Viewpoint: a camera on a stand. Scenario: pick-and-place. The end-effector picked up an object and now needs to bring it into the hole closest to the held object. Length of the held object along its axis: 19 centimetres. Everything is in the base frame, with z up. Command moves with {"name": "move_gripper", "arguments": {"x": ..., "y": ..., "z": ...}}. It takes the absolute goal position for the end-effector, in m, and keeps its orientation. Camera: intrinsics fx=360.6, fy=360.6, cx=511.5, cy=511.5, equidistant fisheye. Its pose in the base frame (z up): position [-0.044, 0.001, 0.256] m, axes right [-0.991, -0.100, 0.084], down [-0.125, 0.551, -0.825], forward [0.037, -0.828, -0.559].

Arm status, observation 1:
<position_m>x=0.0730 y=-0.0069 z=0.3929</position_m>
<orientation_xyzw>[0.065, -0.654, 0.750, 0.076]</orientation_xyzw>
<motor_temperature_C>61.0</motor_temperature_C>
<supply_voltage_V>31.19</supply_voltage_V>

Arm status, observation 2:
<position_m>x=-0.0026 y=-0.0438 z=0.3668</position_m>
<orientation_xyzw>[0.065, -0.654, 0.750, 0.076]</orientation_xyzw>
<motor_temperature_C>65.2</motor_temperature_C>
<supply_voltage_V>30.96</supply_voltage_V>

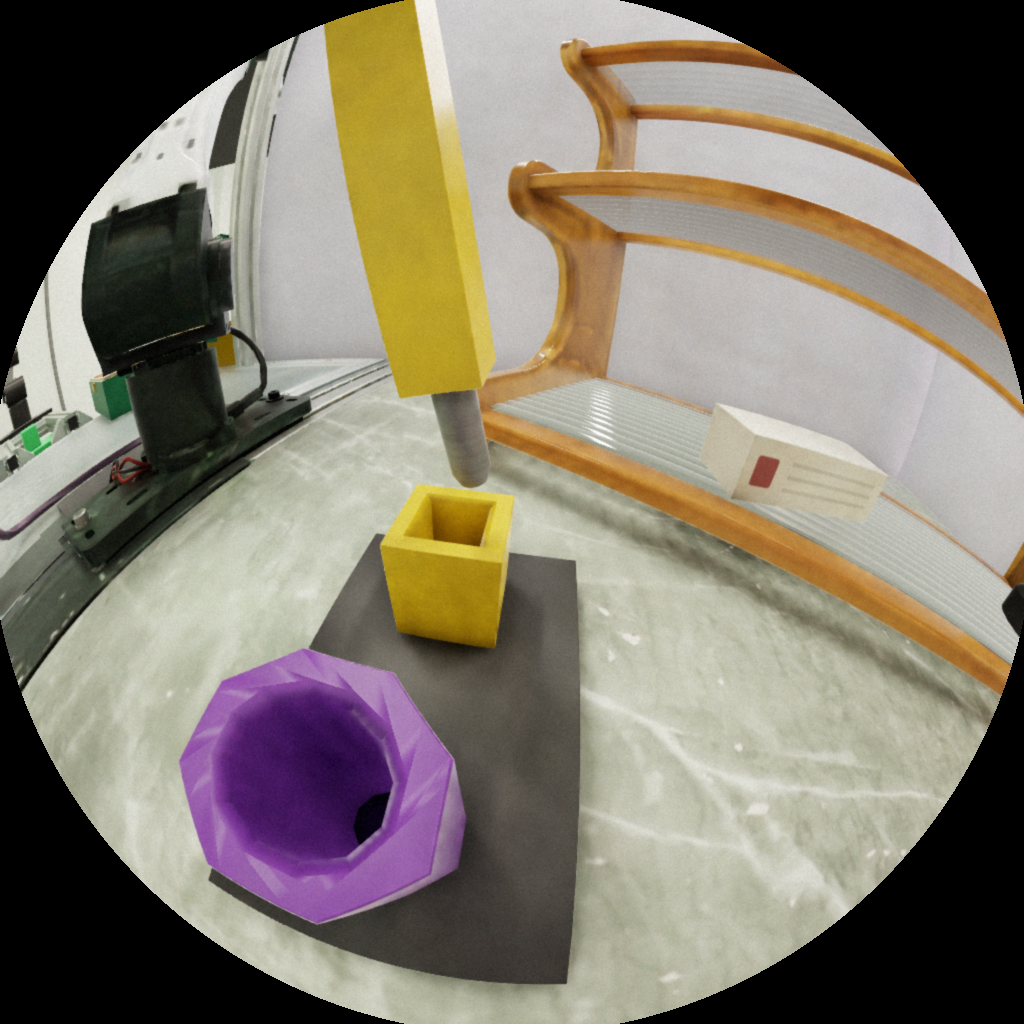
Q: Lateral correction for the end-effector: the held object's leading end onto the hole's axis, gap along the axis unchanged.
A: {"name": "move_gripper", "arguments": {"x": 0.0025, "y": -0.0466, "z": 0.3668}}
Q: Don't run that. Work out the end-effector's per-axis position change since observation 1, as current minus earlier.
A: x=-0.0756 y=-0.0369 z=-0.0261
